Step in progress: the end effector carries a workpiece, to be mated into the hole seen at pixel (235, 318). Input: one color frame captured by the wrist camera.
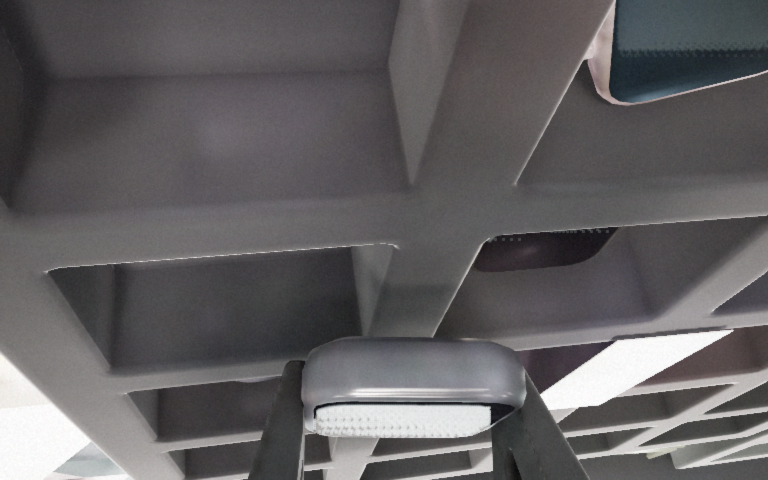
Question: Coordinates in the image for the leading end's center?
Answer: (404, 360)
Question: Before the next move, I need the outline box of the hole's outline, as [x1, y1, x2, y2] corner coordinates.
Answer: [38, 244, 400, 375]
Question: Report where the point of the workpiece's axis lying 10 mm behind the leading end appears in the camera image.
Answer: (405, 415)
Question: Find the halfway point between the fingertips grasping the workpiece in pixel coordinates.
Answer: (401, 375)
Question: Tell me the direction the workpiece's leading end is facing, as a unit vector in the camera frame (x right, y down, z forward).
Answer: [-0.01, -0.93, 0.38]
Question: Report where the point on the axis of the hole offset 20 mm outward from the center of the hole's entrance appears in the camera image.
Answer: (241, 414)
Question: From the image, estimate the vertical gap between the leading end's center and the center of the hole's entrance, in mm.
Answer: 17 mm
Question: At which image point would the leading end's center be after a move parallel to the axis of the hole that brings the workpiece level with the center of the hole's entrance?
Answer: (390, 274)
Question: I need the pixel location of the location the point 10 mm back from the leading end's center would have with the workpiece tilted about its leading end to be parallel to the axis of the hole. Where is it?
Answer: (413, 414)
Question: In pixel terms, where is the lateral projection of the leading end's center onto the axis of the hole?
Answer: (240, 401)
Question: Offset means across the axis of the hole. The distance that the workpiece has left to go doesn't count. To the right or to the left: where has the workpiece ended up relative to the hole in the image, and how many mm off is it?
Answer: To the right, 32 mm
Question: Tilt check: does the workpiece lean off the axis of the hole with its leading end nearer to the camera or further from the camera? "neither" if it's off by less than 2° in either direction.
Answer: Nearer
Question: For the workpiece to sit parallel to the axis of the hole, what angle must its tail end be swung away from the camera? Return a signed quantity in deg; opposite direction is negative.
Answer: -4.3
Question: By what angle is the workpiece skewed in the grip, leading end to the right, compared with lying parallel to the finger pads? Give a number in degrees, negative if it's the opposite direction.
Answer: 0.4
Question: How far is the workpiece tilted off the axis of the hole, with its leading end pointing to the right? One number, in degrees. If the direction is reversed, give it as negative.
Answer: 7.6
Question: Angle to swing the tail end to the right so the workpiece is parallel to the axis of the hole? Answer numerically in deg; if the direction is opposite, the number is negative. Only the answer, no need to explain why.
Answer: 7.6
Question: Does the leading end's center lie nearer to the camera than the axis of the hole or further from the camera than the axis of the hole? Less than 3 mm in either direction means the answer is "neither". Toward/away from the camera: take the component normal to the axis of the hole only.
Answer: Nearer
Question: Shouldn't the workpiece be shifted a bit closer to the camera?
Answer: No
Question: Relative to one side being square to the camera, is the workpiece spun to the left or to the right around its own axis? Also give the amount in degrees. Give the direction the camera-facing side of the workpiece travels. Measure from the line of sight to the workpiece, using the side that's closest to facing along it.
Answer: Right, 6.8°
